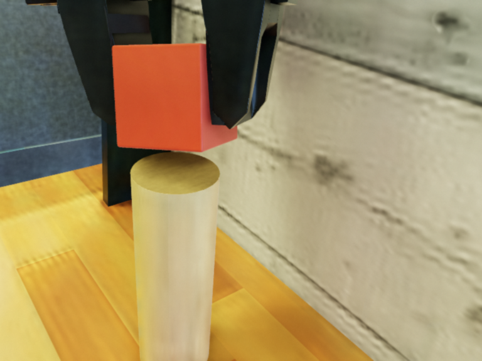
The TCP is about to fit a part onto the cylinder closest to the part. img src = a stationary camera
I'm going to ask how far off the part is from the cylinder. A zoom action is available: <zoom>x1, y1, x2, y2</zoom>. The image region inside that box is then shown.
<zoom>50, 0, 300, 250</zoom>
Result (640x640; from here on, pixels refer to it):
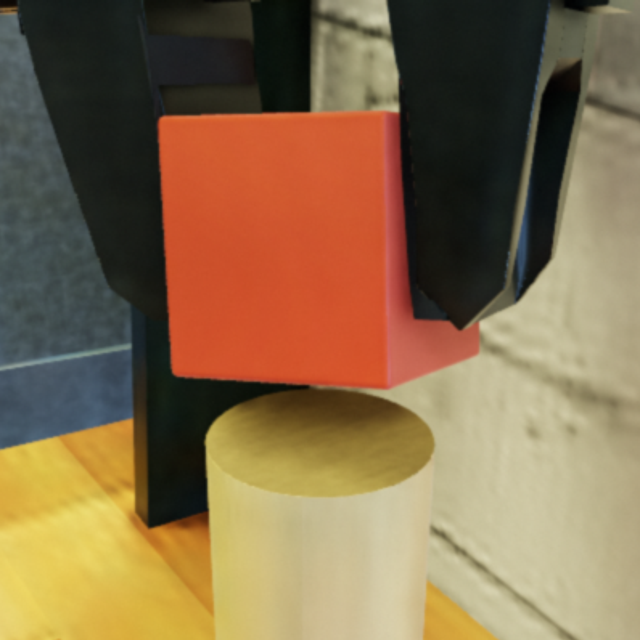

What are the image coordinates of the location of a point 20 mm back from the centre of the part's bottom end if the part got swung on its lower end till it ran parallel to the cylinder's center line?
(336, 215)

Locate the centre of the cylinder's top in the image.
(322, 438)

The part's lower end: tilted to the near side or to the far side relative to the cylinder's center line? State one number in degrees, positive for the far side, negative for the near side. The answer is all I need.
-16

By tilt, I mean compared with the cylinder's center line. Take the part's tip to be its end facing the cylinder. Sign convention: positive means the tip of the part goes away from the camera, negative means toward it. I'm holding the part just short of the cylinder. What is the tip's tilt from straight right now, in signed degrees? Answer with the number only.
-16

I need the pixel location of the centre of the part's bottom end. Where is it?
(334, 366)

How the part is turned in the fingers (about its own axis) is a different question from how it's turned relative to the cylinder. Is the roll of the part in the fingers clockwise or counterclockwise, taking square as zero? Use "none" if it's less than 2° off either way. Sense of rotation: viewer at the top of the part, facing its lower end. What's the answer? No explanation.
Clockwise

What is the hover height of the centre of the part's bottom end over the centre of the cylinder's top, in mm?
8.0

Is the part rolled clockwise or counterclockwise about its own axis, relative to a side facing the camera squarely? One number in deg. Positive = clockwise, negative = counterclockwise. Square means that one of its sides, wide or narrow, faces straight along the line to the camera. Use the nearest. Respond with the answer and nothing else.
+28

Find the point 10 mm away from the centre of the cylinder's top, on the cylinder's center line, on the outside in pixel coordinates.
(322, 367)

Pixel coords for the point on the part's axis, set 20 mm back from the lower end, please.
(329, 207)

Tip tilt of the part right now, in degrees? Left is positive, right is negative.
-2°

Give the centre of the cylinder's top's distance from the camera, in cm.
14.6 cm

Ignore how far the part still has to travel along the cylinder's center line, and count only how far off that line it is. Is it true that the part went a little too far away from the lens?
Yes

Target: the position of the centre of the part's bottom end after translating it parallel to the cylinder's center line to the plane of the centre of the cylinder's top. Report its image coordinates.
(334, 421)
